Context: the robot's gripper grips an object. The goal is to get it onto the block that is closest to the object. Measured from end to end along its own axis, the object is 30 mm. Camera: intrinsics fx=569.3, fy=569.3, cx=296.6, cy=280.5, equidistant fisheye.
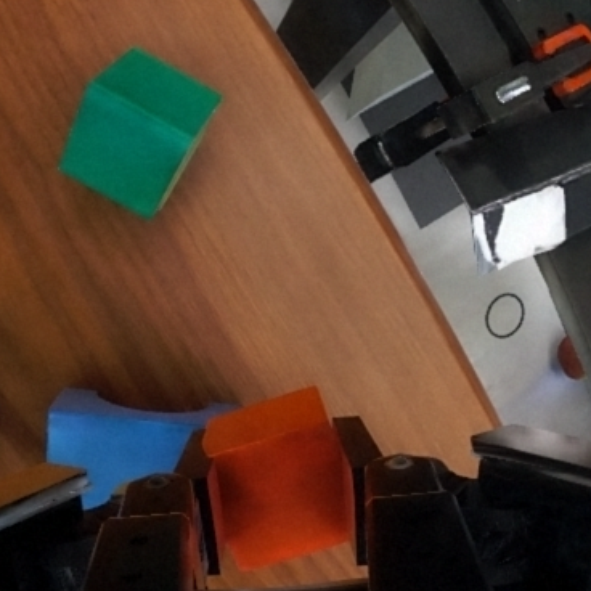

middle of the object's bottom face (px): (279, 451)
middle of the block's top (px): (150, 469)
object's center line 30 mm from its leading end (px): (281, 499)
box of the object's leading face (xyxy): [207, 383, 348, 513]
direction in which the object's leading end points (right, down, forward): [-0.04, -0.05, 1.00]
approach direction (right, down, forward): [-0.24, -0.03, 0.97]
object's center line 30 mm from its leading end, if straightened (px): (309, 496)
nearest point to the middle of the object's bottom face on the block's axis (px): (150, 491)
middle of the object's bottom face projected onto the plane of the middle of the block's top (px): (267, 433)

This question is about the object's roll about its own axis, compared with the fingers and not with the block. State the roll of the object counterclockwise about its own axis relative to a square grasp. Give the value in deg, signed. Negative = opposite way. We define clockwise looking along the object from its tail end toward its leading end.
13

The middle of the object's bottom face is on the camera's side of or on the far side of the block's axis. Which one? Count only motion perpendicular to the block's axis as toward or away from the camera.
camera's side

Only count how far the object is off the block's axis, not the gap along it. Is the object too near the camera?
Yes

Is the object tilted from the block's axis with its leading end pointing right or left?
right

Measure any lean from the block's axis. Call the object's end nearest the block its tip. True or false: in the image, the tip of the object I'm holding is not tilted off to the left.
True

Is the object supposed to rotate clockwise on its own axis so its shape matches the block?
yes

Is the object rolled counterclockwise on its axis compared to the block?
yes
